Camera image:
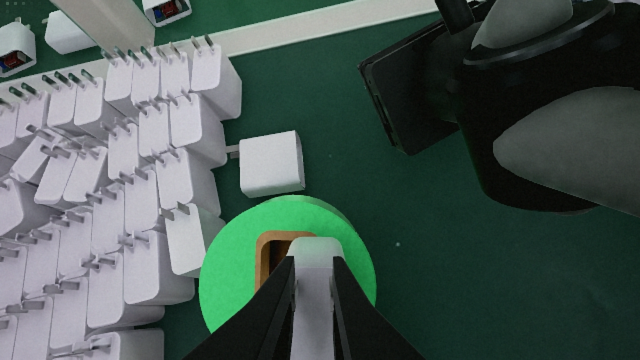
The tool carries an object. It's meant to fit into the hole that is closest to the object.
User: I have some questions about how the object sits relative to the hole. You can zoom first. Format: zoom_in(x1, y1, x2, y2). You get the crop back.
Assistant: zoom_in(200, 140, 420, 360)
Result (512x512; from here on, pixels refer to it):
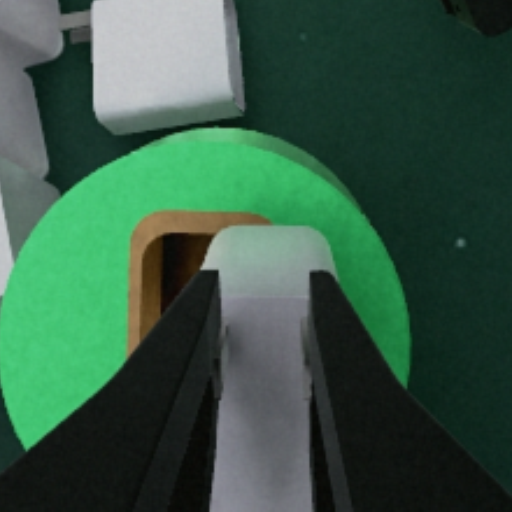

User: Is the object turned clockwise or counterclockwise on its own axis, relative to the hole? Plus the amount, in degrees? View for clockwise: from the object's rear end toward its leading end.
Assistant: 1 degree counterclockwise

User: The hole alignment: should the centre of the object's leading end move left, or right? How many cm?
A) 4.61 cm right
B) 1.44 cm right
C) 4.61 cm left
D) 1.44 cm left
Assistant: D

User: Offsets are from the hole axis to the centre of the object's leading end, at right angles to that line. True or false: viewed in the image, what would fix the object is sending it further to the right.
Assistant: False

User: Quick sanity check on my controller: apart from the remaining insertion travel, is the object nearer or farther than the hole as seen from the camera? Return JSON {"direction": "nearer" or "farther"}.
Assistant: {"direction": "nearer"}

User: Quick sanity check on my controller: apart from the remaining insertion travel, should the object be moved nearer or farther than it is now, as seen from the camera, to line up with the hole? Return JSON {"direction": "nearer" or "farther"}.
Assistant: {"direction": "farther"}

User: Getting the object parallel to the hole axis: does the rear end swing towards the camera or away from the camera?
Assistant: Towards

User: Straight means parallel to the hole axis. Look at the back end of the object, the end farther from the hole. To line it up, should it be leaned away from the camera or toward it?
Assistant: Toward it
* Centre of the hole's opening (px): (203, 348)
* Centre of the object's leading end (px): (269, 338)
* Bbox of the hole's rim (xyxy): [136, 231, 271, 464]
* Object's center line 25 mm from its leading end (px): (267, 385)
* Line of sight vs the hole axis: 20 degrees
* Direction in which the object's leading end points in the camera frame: [0.00, -0.04, 1.00]
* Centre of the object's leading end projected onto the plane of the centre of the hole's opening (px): (269, 325)
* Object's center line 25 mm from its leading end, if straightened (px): (267, 382)
